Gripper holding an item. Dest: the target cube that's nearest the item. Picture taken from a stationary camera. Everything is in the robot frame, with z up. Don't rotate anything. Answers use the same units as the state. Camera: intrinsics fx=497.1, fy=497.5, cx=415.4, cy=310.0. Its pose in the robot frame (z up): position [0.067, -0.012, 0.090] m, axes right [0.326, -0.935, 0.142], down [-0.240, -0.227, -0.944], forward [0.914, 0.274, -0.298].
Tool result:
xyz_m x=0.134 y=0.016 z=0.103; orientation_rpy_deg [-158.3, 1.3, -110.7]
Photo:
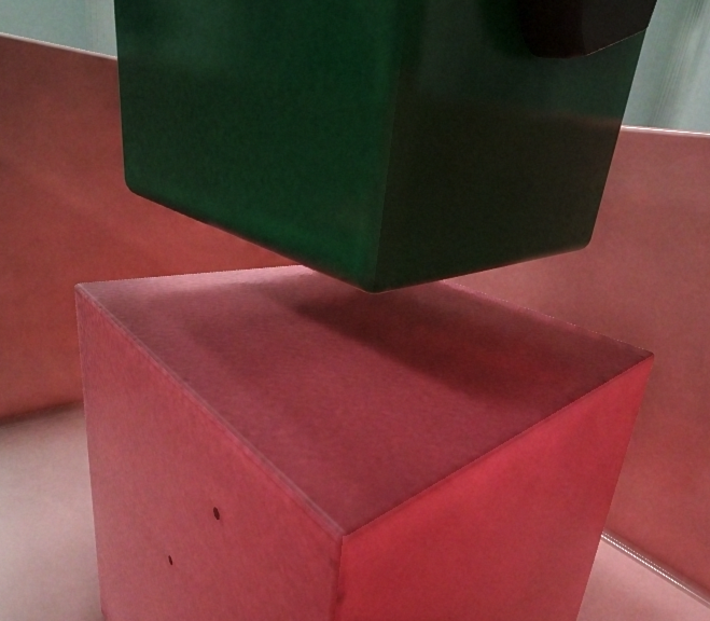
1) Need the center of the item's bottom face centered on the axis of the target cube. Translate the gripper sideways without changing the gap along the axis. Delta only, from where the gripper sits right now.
x=-0.004 y=-0.004 z=0.000
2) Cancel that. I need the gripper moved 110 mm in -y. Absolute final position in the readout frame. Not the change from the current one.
x=0.134 y=-0.094 z=0.103
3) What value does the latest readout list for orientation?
[-158.3, 1.3, -110.7]
